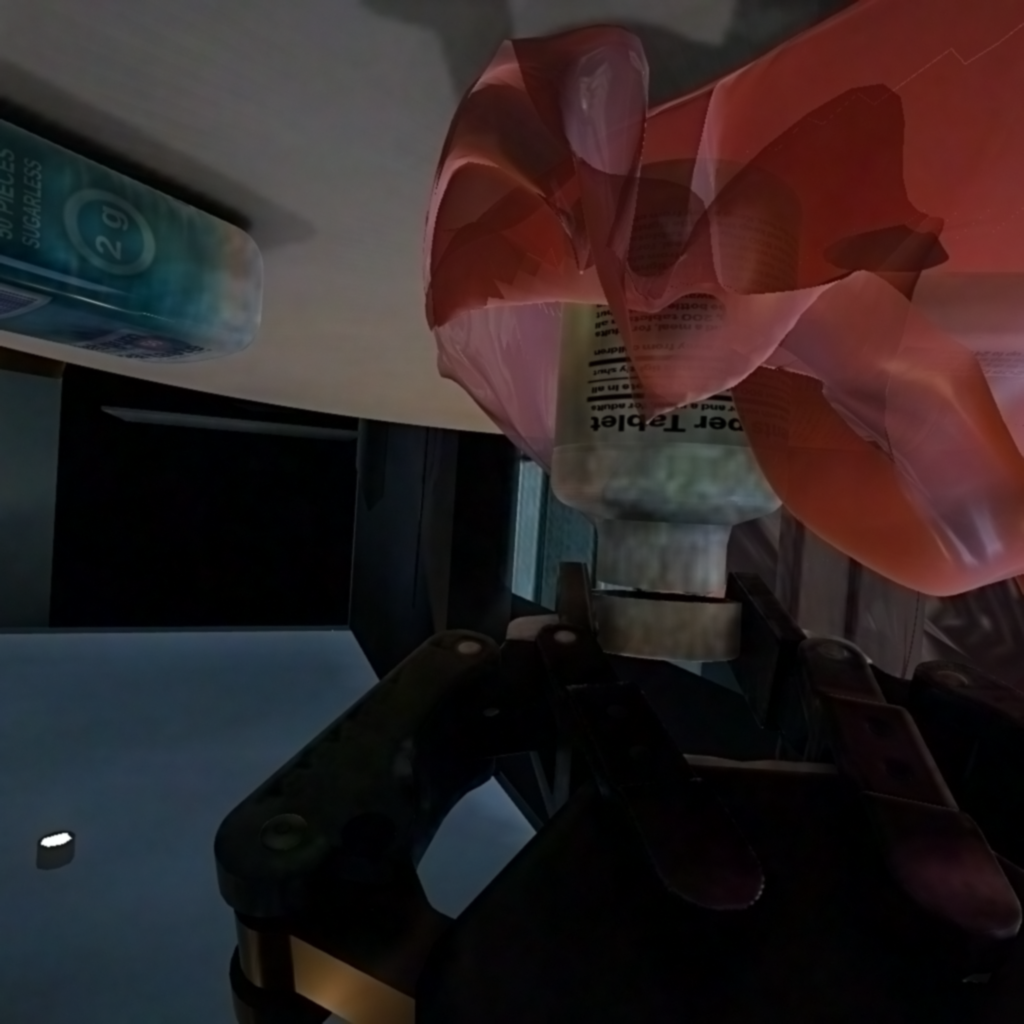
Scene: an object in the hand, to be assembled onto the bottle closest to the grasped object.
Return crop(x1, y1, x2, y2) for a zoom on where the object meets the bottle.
crop(570, 480, 790, 700)
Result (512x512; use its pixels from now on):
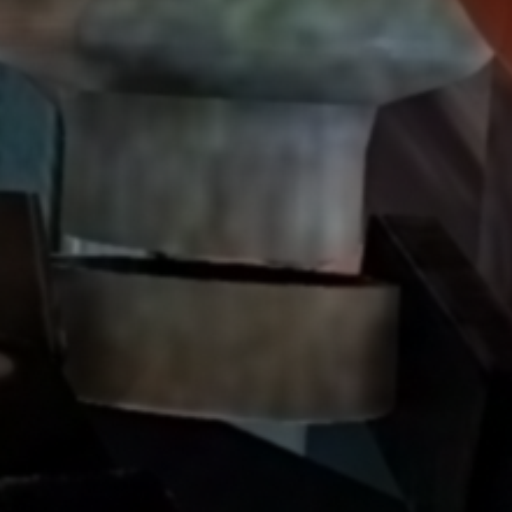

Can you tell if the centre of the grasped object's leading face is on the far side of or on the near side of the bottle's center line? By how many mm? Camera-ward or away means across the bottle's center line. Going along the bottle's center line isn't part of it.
Hard to tell from this view: somewhere between 5 mm to the near side and 5 mm to the far side. A closer look or another angle would help.

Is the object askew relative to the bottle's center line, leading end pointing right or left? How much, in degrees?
0.7° left

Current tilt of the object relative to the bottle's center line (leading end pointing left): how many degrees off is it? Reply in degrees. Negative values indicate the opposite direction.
0.7

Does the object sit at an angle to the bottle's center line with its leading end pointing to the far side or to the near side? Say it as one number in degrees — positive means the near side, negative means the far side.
-3.9

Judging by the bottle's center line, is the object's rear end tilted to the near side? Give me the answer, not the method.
Yes
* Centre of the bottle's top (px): (206, 239)
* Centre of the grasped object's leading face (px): (206, 269)
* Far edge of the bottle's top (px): (207, 225)
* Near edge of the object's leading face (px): (205, 281)
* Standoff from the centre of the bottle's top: 3 mm
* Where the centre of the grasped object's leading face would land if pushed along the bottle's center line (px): (207, 237)
